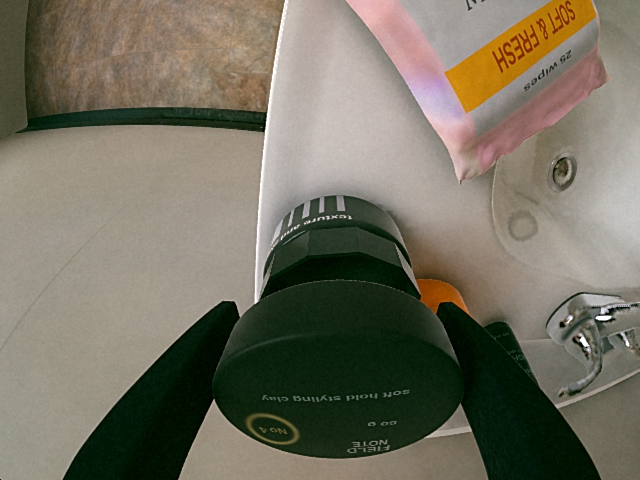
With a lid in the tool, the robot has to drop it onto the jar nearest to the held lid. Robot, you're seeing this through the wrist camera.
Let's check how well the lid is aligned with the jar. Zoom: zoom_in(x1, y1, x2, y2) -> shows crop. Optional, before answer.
zoom_in(200, 100, 530, 430)
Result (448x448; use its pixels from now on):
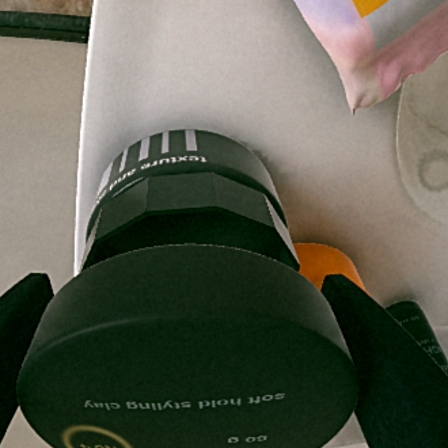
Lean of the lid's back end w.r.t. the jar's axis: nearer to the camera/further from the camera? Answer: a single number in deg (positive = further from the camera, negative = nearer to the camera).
-8
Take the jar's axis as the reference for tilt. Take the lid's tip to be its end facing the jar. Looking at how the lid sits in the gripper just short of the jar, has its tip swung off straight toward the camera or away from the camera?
Its tip has swung 8° away from the camera.
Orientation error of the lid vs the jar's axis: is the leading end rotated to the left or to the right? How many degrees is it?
1° right
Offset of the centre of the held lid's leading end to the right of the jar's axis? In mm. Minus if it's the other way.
-0.9
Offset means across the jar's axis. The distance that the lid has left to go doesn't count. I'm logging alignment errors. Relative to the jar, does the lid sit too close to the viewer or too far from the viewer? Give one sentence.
It sits too close to the viewer.
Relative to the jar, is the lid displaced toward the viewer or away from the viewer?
Toward the viewer
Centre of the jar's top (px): (189, 295)
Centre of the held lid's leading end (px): (187, 364)
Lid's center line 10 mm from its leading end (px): (187, 397)
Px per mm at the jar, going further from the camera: 2.2
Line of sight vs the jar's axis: 50°
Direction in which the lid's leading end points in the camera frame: [0.05, -0.43, 0.90]
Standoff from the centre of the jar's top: 25.3 mm
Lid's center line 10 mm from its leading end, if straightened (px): (188, 400)
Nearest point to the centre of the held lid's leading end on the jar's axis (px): (191, 370)
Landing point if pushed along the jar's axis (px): (186, 288)
